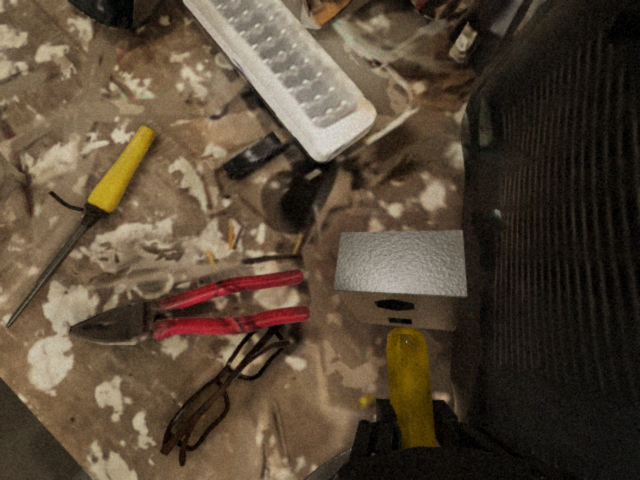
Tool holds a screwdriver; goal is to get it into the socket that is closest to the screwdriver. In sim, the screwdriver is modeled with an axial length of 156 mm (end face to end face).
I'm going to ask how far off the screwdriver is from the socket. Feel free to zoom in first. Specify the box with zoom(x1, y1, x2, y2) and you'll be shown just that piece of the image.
zoom(300, 260, 520, 480)
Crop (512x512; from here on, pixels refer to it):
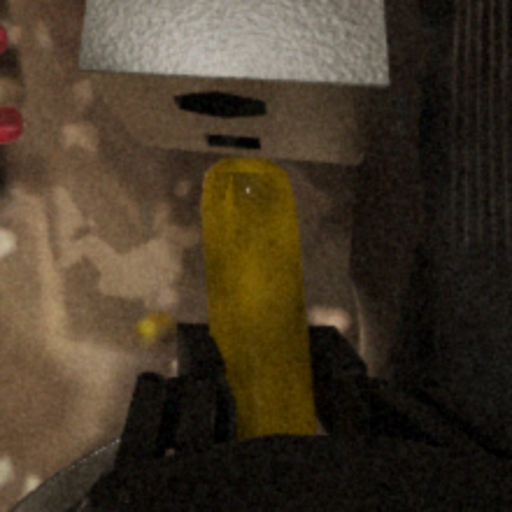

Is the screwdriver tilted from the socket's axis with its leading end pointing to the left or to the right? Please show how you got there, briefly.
Leading end at [245, 157]
50 mm back along its center line: [258, 365]
If it were straight, that would be at [241, 368]
The difference has a component of 18.1 px to the right
At about 4.31 px/mm, that's 18.1 / 4.31 = 4.2 mm
Its back end leans asin(4.2 / 50) = 5° that way, so its leading end points to the left
Answer: left

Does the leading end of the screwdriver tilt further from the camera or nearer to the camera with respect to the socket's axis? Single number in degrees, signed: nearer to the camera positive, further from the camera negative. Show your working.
If it were straight, the screwdriver would be seen about 79° from end-on
It's seen about 89° from end-on
Its back end leans 89 - 79 = 10° further from the camera, so its leading end points nearer to the camera
Answer: +10
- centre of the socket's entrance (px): [219, 105]
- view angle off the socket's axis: 75°
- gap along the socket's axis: 13.7 mm
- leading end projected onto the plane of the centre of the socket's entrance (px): [247, 107]
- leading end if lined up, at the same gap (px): [217, 154]
